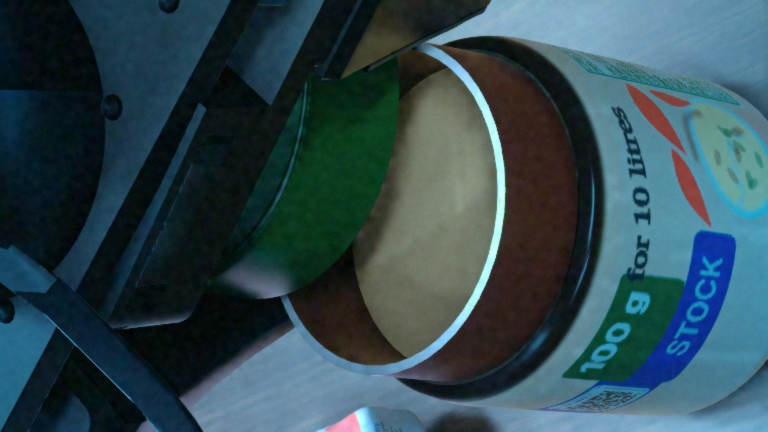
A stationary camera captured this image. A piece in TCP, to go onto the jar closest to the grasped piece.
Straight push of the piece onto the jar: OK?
No. Shift the piece 13.2 mm down in the image and 29.0 mm towards the camera. Then push it straight on.
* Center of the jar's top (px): [381, 206]
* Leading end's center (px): [270, 113]
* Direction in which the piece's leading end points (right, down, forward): [0.72, 0.10, 0.69]
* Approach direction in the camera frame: [0.71, 0.10, 0.69]
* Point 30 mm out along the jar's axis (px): [253, 188]
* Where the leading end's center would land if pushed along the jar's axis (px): [283, 115]
